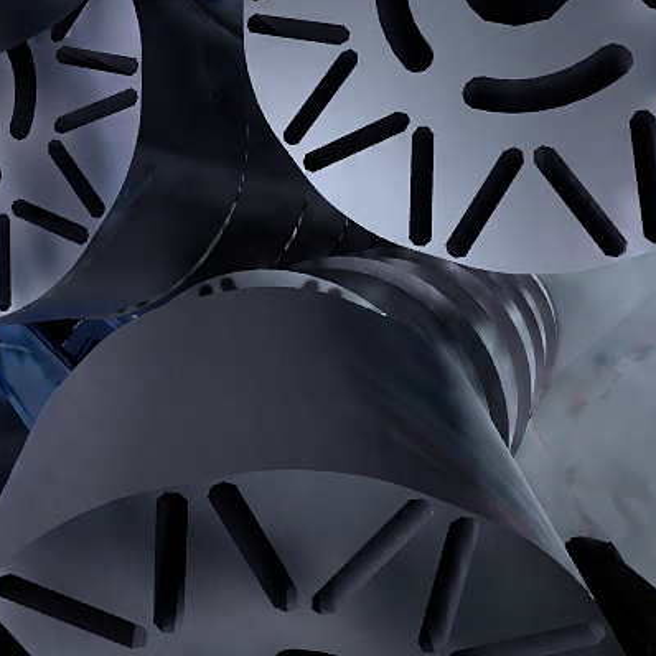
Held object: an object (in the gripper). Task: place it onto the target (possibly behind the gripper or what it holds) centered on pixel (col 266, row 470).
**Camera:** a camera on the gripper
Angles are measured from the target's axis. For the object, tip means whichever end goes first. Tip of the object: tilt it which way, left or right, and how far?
21° to the right
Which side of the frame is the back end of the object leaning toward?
Right
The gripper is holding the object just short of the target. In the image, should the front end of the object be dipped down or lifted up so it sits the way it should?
down
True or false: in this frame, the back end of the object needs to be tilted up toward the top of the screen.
True
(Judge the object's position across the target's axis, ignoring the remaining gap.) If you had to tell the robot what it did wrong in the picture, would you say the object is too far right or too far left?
I'd say it's too far right.
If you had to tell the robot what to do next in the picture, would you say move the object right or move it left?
I'd say move it left.
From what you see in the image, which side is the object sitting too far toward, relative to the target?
The right
